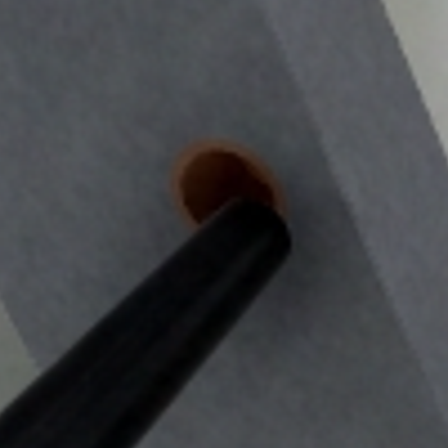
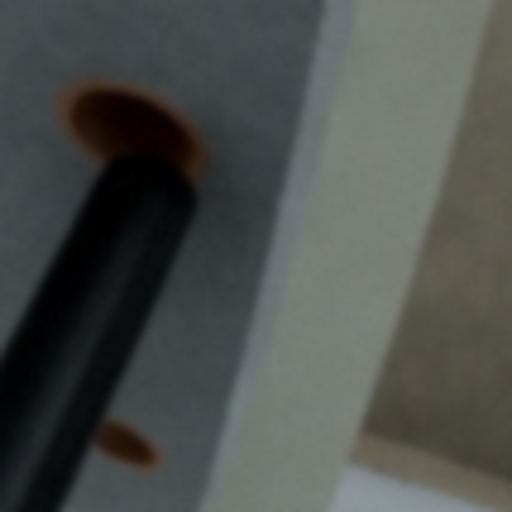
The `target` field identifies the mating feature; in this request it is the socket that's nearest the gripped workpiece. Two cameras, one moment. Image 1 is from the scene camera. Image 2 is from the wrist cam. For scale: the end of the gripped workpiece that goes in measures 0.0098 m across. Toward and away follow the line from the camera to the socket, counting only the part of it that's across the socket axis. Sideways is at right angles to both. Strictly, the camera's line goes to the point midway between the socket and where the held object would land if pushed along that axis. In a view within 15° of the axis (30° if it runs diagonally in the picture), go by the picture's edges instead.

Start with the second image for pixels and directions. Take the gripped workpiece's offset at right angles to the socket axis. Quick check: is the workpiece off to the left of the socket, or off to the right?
It's off to the right.
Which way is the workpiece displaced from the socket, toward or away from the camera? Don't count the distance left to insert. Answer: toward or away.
away
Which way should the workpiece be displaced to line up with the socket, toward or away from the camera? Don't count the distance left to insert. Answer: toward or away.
toward
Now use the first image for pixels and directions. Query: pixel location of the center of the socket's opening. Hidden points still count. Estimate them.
[227, 198]
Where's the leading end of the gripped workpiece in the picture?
[257, 230]
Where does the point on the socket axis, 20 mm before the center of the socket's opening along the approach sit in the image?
[133, 292]
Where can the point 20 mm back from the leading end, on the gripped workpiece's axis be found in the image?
[164, 331]
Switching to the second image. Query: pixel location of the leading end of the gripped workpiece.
[154, 178]
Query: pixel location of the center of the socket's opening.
[132, 134]
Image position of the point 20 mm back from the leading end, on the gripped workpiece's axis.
[67, 356]
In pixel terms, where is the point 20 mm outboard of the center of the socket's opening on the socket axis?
[45, 314]
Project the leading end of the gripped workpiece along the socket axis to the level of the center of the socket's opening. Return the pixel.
[158, 170]
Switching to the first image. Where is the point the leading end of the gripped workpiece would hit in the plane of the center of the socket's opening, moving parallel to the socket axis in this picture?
[261, 226]
